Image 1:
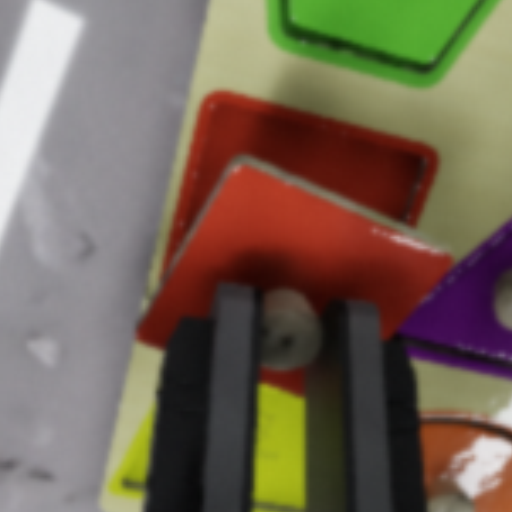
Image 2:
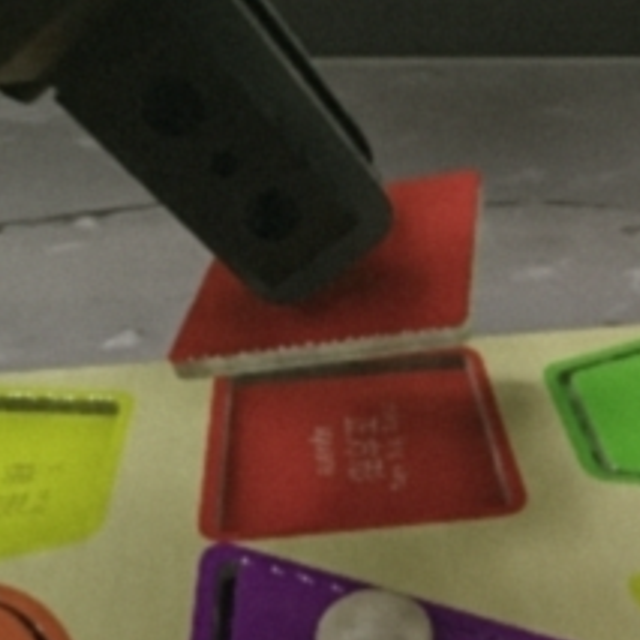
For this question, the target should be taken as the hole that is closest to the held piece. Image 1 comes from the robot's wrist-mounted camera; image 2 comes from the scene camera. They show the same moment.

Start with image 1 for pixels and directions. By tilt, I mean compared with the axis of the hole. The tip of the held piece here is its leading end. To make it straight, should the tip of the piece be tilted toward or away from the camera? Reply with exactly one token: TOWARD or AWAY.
AWAY

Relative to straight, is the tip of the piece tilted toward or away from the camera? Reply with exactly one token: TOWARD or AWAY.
TOWARD

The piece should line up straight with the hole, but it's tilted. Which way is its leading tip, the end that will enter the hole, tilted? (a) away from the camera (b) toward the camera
b

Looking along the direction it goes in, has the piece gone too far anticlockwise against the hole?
No

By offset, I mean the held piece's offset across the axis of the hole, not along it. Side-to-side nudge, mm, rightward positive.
2 mm

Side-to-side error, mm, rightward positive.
-2 mm

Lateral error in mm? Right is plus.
-2 mm
